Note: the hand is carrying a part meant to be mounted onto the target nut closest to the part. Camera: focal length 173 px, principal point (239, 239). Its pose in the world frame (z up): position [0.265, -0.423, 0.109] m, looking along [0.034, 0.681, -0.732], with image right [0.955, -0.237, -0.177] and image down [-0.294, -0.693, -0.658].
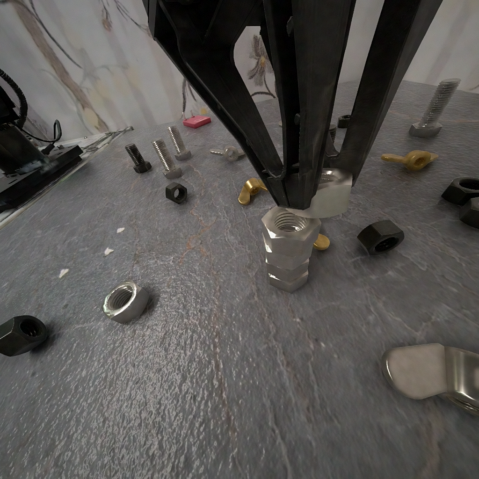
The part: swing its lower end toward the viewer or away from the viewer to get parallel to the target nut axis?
Away
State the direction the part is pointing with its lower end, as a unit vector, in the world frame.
[-0.04, -0.22, -0.97]
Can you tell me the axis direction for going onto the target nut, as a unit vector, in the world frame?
[0.00, 0.00, -1.00]
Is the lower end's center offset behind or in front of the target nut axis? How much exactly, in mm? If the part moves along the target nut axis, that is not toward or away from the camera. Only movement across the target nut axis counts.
5.3 mm behind
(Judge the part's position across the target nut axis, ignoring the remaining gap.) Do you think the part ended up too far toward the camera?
No
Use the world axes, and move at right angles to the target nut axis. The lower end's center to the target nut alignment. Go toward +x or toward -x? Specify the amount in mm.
11.6 mm -x
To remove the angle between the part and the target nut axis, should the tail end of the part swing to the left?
No
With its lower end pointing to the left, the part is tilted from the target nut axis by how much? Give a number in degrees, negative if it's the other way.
-5
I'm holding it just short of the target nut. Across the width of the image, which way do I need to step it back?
To the left.
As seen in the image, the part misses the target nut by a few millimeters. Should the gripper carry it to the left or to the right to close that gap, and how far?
To the left, 10.4 mm
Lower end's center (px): (316, 205)
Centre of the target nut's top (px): (290, 218)
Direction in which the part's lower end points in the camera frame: [0.18, 0.81, 0.56]
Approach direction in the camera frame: [0.18, 0.66, 0.73]
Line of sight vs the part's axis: 64°
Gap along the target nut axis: 3.6 mm
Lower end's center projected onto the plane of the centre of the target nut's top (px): (314, 212)
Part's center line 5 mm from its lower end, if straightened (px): (317, 196)
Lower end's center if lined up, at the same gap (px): (290, 212)
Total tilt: 13°
